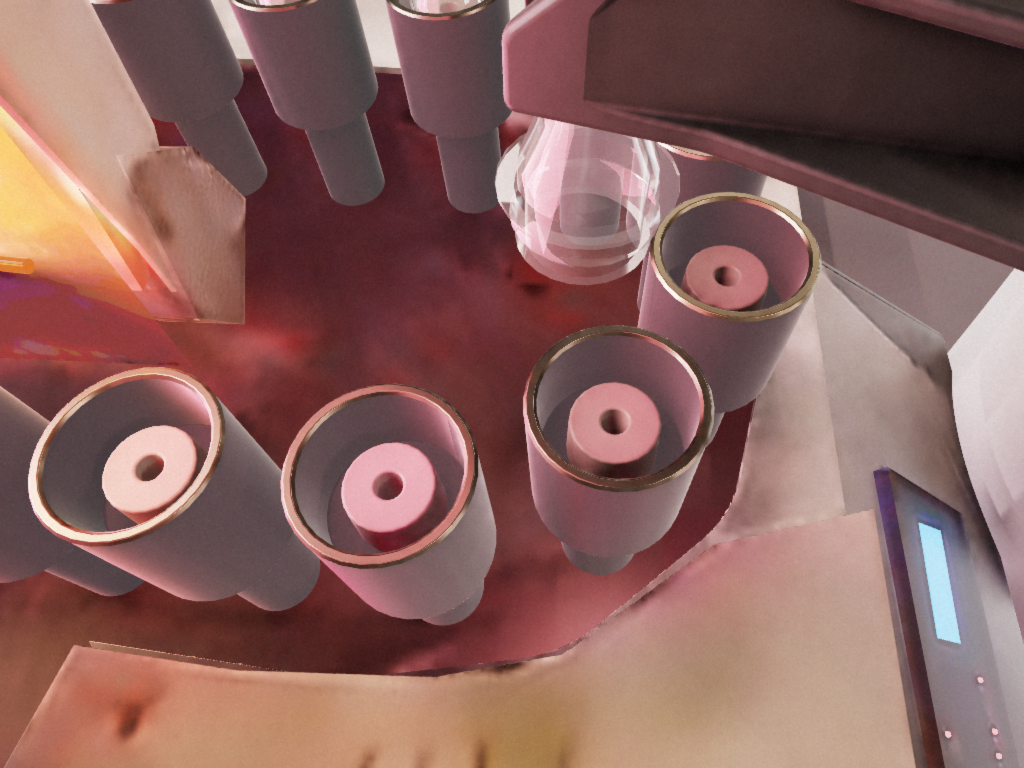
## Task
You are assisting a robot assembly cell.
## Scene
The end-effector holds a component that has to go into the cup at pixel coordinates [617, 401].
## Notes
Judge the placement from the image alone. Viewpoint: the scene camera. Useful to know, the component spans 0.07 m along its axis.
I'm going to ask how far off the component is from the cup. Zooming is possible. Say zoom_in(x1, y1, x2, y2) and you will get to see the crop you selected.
zoom_in(360, 60, 940, 640)
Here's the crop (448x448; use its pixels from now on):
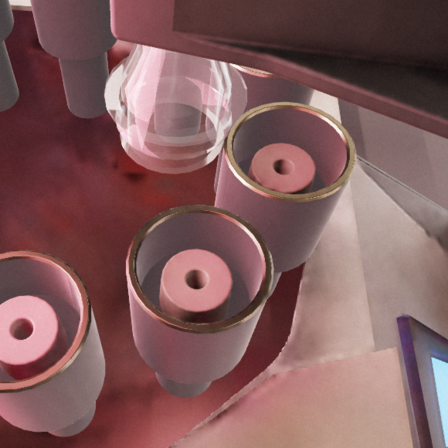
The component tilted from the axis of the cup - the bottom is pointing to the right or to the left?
Left
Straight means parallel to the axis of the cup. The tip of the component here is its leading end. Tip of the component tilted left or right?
Left
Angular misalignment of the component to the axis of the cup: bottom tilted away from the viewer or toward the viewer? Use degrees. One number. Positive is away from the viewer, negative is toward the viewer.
-2
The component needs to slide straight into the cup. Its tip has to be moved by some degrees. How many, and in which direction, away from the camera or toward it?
2 degrees, away from the camera.
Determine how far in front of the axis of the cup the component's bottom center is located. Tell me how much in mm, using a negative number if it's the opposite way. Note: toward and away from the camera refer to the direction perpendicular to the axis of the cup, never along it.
-19.9
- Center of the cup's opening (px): (198, 263)
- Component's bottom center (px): (171, 133)
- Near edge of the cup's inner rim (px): (195, 323)
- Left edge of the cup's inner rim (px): (135, 258)
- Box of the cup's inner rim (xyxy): [135, 210, 263, 322]
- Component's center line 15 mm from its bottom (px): (175, 85)
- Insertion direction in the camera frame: [0.06, 0.50, 0.86]
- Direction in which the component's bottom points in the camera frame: [0.03, 0.53, 0.85]
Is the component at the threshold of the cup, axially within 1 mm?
No
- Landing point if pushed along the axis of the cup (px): (169, 200)
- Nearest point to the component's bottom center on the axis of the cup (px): (207, 204)
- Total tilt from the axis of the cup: 3°
